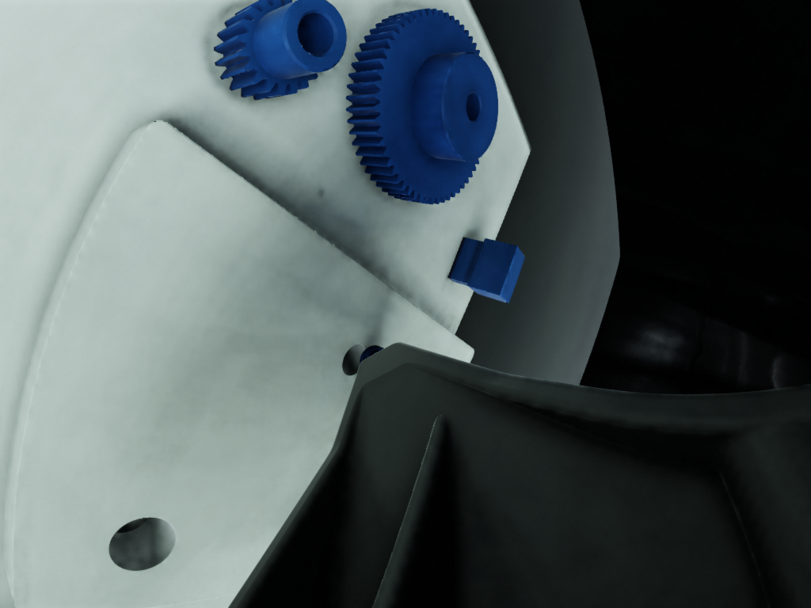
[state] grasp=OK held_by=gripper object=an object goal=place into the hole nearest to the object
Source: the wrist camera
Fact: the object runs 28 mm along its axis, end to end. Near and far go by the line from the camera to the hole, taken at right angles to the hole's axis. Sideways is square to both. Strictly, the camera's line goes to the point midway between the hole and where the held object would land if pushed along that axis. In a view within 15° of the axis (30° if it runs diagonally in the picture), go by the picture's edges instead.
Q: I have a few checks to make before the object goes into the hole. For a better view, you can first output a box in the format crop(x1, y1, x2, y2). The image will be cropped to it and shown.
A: crop(320, 310, 420, 410)
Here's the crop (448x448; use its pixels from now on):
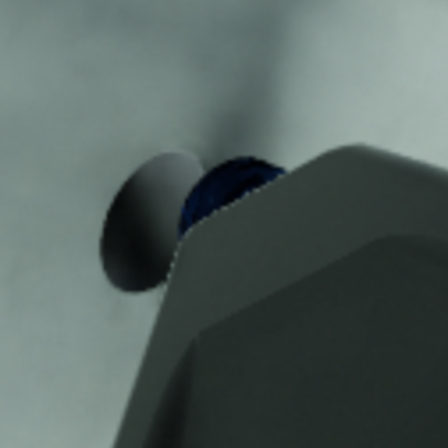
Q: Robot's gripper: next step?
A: Swing the object's tail end 24.5° farther from the camera, pivoting on its leading end. Move the object 2.4 mm down in the image and 3.9 mm closer to the camera. Then guide it straight in.
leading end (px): [234, 219]
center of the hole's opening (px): [156, 223]
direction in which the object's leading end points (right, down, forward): [-0.52, -0.11, 0.85]
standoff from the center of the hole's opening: 2.3 mm
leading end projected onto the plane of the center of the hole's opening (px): [208, 206]
